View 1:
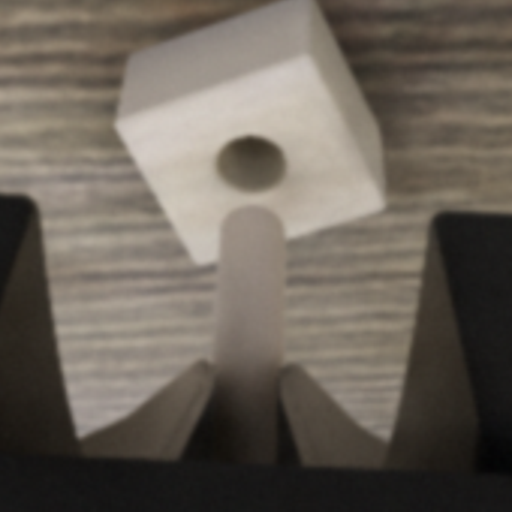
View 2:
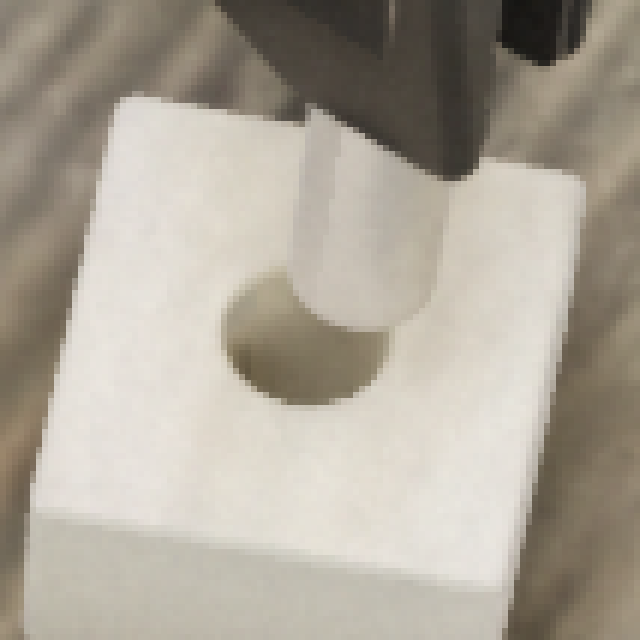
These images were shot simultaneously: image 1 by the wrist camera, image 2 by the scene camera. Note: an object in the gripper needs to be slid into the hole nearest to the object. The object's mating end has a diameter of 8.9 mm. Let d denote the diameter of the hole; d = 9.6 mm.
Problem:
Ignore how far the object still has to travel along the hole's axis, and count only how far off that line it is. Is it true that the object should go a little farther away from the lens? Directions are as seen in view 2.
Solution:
Yes
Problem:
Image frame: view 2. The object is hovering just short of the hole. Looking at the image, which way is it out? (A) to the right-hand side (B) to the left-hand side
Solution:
A
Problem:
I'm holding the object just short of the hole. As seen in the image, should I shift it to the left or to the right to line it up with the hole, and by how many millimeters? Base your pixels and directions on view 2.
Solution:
To the left, 2.9 mm
